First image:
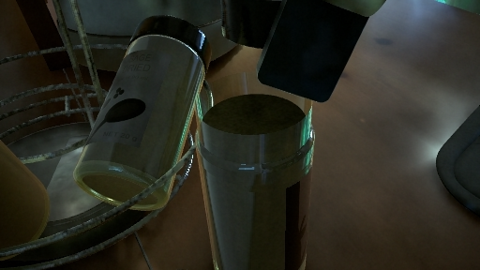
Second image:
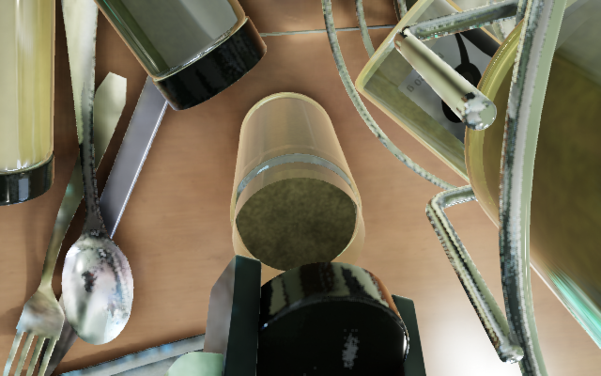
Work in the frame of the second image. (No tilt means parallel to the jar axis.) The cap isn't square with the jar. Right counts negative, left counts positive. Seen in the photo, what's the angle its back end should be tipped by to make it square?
6°
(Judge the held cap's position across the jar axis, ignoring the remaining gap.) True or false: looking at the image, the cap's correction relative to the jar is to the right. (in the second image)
False
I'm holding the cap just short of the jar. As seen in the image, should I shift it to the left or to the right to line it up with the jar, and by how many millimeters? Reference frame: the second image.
To the left, 2 mm
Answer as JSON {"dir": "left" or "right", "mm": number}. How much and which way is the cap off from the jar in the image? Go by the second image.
{"dir": "right", "mm": 2}
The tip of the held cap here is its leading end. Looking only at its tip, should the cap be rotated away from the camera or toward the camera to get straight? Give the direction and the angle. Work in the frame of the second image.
Away from the camera, 5°
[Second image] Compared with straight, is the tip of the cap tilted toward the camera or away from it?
The tip is tilted 5° toward the camera.
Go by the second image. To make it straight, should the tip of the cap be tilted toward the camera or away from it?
The tip should be tilted 5° away from the camera.
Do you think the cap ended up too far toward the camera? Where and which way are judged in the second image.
No
